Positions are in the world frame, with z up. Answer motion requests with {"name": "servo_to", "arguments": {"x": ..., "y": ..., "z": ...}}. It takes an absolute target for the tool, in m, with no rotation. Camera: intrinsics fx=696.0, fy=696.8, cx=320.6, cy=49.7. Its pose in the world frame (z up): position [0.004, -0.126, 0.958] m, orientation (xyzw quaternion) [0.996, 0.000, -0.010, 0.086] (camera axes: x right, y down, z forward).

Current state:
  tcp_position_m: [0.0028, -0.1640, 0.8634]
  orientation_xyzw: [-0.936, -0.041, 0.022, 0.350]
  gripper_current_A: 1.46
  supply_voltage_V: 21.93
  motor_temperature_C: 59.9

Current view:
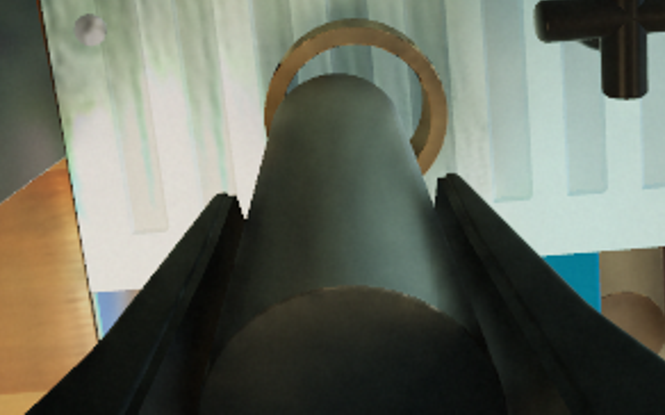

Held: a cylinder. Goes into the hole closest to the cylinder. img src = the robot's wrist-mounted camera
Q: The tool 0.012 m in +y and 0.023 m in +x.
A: {"name": "servo_to", "arguments": {"x": 0.0258, "y": -0.1520, "z": 0.8634}}
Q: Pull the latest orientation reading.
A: [-0.936, -0.041, 0.022, 0.350]
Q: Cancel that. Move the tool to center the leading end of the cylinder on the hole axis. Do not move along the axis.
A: {"name": "servo_to", "arguments": {"x": 0.0070, "y": -0.1601, "z": 0.8634}}
